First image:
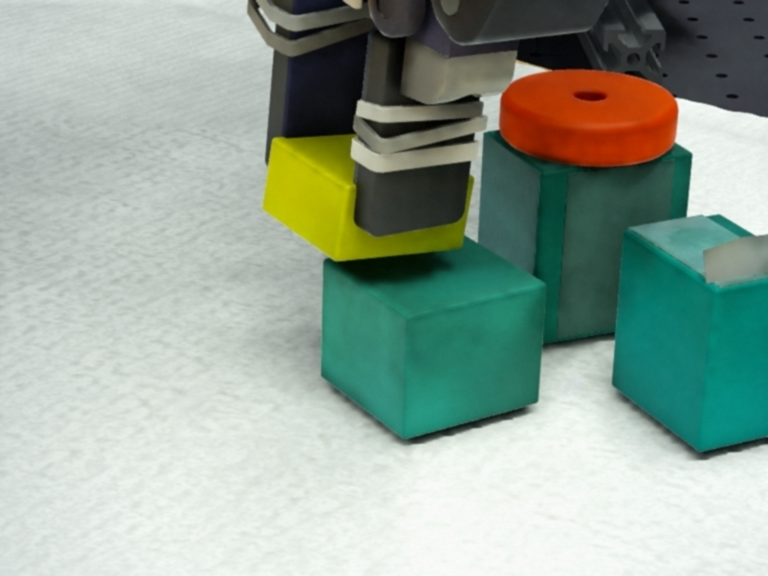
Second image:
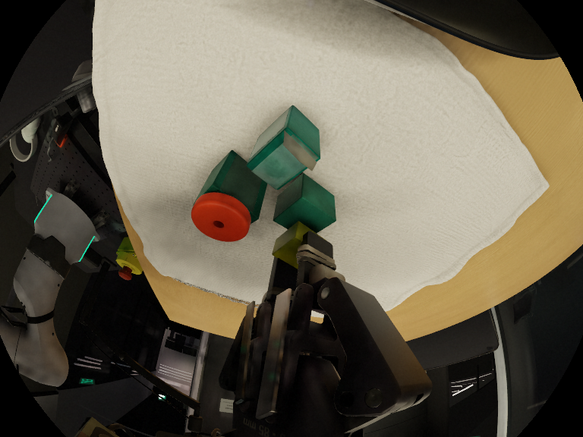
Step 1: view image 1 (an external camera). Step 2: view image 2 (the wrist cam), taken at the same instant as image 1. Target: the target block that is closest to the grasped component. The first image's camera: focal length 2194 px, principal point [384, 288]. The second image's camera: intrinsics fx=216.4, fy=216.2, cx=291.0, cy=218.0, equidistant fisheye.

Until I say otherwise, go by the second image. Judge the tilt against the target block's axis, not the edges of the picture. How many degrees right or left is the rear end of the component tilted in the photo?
4° left.

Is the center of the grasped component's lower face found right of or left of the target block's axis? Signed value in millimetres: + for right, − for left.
-0.2

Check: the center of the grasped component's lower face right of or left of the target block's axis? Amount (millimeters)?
Left, 0.2 mm

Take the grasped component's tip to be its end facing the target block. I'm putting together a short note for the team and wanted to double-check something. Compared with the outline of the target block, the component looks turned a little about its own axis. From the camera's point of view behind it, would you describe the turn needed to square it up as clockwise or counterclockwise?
Clockwise

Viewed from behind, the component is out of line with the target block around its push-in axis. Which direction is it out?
Counterclockwise

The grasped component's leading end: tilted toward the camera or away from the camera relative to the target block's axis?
Away

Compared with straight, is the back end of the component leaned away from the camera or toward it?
Toward the camera

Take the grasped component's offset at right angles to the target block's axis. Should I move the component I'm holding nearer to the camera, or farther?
I should move it nearer.

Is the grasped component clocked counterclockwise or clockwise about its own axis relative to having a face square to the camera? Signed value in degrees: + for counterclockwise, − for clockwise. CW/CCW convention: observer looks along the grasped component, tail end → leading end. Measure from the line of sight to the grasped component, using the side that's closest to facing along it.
-34

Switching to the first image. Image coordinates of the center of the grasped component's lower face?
[361, 230]

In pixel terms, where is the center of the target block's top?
[433, 270]

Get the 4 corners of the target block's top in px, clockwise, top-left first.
[320, 257], [457, 228], [549, 283], [408, 316]

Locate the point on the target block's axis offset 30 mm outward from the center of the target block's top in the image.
[440, 121]

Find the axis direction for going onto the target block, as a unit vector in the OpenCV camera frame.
[-0.03, 0.91, 0.40]

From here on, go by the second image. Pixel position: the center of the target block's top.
[304, 221]

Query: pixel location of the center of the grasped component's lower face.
[302, 240]

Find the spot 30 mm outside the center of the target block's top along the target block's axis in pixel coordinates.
[301, 259]

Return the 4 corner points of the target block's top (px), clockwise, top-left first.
[272, 221], [301, 196], [337, 221], [306, 240]

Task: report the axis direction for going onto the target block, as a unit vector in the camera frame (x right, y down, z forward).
[0.08, -0.75, 0.66]

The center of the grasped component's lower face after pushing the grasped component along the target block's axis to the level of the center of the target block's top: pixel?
[303, 234]

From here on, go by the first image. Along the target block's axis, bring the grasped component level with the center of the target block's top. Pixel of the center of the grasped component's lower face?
[360, 258]

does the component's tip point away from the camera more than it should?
no

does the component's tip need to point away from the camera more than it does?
yes
